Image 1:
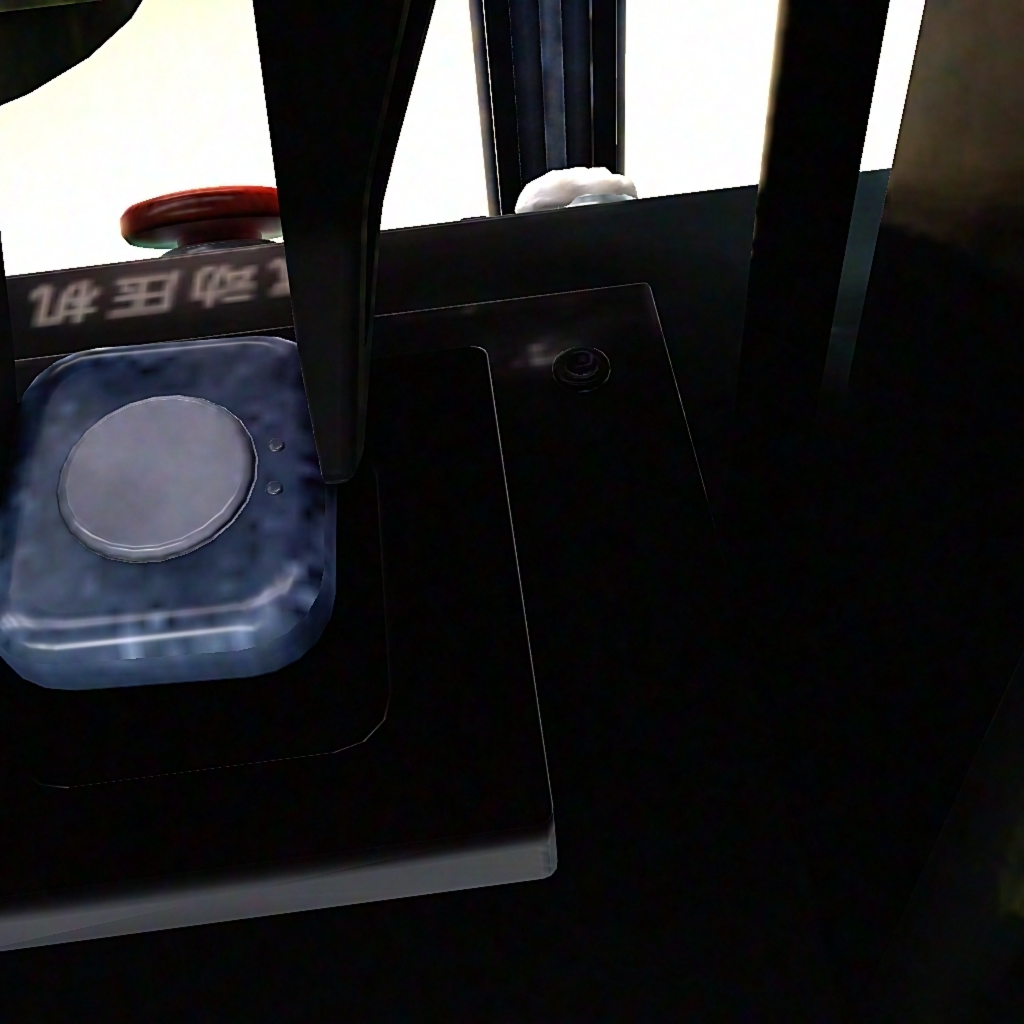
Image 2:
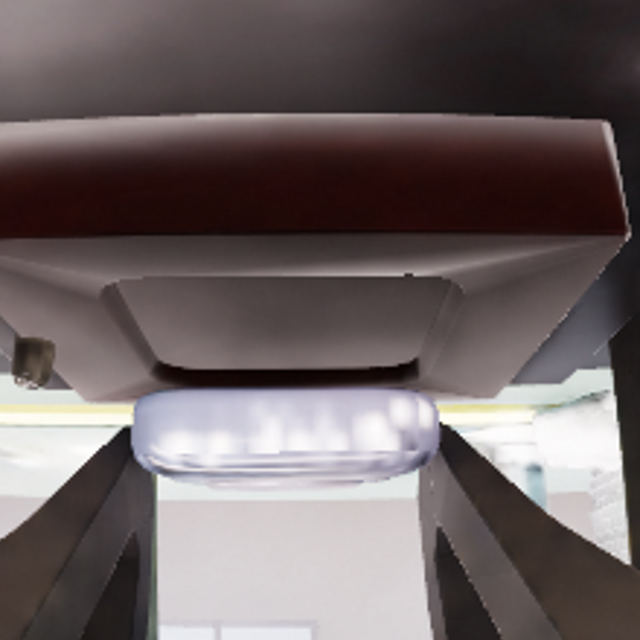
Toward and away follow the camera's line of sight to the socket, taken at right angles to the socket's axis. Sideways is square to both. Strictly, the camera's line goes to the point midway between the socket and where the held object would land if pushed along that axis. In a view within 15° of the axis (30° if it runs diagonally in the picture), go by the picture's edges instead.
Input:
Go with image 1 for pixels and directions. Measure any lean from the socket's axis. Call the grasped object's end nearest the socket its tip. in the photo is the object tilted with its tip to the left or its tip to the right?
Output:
right
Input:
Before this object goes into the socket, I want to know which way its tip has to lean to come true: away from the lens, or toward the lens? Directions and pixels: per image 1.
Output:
Toward the lens
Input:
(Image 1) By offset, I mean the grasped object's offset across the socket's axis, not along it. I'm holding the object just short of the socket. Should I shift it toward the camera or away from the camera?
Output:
I should shift it toward the camera.
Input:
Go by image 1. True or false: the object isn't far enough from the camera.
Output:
False
